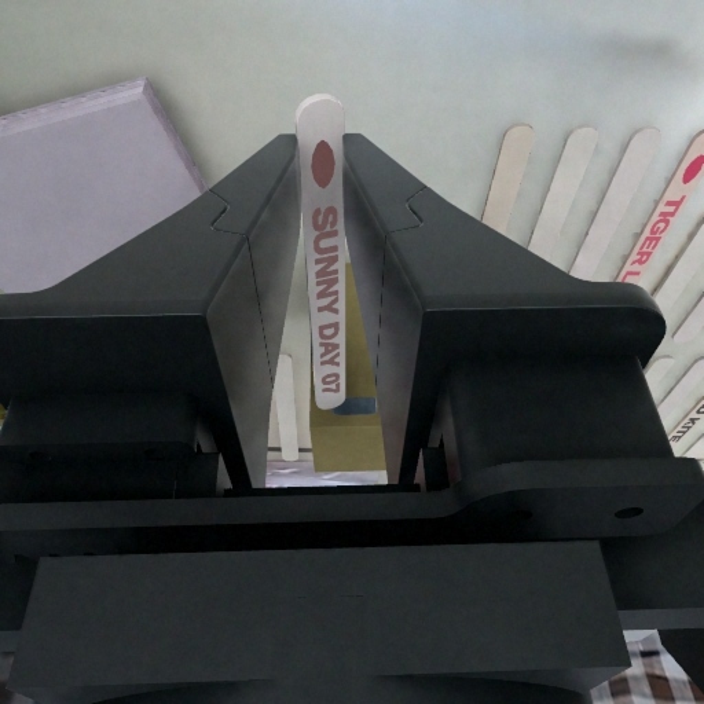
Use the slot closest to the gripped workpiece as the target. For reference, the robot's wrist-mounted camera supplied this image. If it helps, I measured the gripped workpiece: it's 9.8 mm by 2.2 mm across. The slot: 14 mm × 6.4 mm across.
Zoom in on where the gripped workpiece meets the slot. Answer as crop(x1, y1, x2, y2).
crop(230, 290, 410, 470)
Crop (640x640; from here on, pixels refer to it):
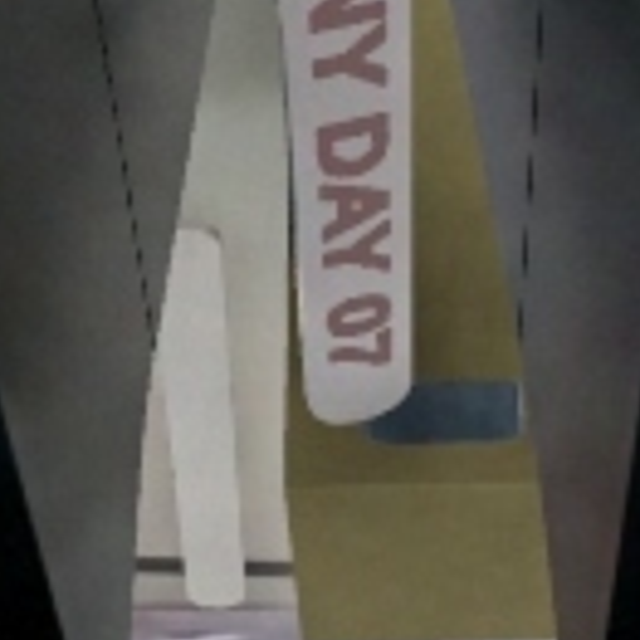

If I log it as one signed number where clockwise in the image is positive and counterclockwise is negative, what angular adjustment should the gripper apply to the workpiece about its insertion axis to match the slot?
15°

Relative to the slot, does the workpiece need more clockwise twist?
Yes.
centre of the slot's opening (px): [443, 412]
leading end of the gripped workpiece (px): [359, 412]
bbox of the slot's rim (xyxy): [368, 381, 519, 443]
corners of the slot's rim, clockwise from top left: [368, 384], [516, 381], [519, 440], [369, 443]
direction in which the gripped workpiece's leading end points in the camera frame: [-0.01, 0.59, 0.81]
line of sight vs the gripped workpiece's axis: 31°
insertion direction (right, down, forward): [0.00, 0.58, 0.81]
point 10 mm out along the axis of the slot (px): [443, 355]

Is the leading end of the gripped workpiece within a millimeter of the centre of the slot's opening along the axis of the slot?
yes
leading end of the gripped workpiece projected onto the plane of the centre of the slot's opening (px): [359, 414]
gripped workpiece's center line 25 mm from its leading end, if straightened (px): [351, 262]
